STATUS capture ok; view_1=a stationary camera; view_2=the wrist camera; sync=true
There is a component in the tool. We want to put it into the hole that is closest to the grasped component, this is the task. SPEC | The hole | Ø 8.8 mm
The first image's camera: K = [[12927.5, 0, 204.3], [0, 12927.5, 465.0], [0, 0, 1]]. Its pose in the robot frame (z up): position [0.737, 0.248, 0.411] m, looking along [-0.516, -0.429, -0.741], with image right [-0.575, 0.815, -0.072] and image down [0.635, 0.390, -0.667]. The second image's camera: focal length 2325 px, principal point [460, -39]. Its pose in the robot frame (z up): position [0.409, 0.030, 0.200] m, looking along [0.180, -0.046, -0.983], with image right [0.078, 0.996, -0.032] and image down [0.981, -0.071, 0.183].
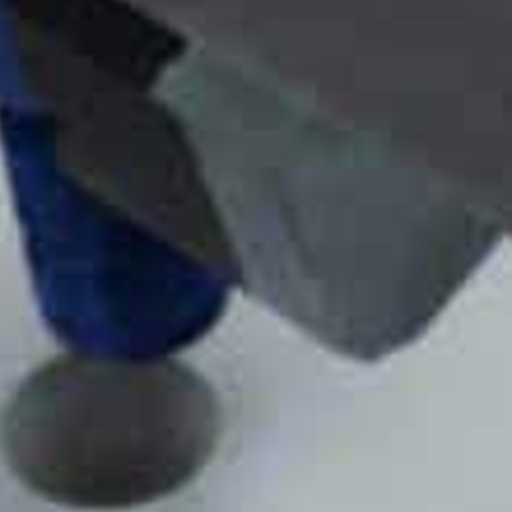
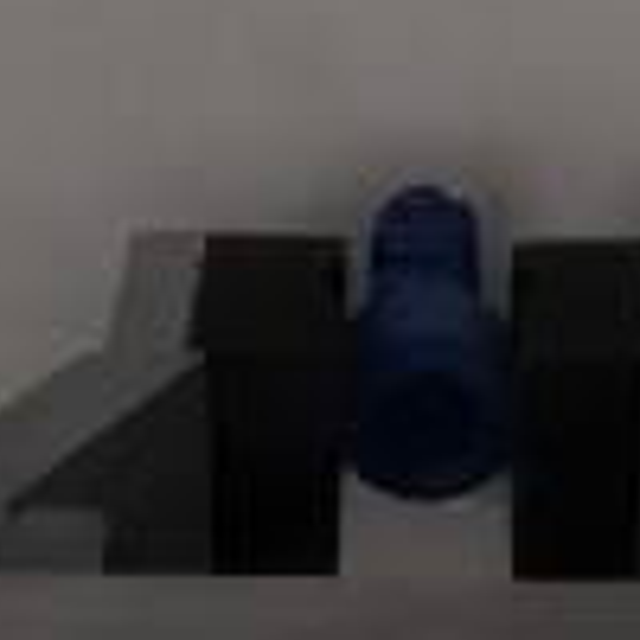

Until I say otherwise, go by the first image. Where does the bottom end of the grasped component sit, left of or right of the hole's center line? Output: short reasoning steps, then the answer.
Leading end at [135, 290], hole at [109, 424]
Gap along the axis ≈ 6.4 mm
Pushed straight in, it lands at [147, 395]
Its miss has a component of 41.2 px right
Scale that way ≈ 24.37 px/mm
Offset = 41.2 / 24.37 = 1.7 mm
So: Right
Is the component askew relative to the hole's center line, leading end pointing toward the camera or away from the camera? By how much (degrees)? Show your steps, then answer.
If it were straight, the component would be seen about 43° from end-on
It's seen about 36° from end-on
Its back end leans 43 - 36 = 7° toward the camera, so its leading end points away from the camera
So: 7 degrees away
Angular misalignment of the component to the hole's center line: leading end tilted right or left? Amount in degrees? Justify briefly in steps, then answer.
Leading end at [135, 290]
10 mm back along its center line: [106, 146]
If it were straight, that would be at [117, 121]
The difference has a component of 13.0 px left
At about 24.94 px/mm, that's 13.0 / 24.94 = 0.5 mm
Its back end leans asin(0.5 / 10) = 3° that way, so its leading end points right
So: 3 degrees right
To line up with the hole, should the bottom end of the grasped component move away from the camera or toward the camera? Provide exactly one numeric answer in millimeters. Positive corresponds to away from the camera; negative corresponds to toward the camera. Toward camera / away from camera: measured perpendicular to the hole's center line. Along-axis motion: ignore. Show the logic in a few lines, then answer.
The first image: leading end at [135, 290], hole at [109, 424]
The second image: leading end at [426, 239], hole at [427, 241]
Let g be the gap along the axis, d the offset away from the first image's camera, and s the offset to the right in the first image
s ≈ 1.7 mm
In the first image it looks 5.3 mm out along the axis: 0.67 g + 0.74 d = 5.3
In the second image it looks -0.1 mm out along the axis: 0.3 g - 0.57 d - 0.76 s = -0.1
Solving: g = 6.5 mm, d = 1.3 mm
So: -1.3
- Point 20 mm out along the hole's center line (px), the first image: [70, 88]
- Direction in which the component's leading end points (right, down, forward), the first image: [0.11, 0.56, 0.82]
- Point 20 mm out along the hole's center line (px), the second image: [414, 324]
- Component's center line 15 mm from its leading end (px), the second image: [427, 326]
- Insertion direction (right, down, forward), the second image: [0.03, -0.18, 0.98]
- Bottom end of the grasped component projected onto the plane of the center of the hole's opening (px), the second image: [429, 215]
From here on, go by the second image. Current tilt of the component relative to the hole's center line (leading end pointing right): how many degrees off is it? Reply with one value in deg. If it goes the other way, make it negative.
-4
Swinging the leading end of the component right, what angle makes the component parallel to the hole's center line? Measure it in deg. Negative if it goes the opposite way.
4
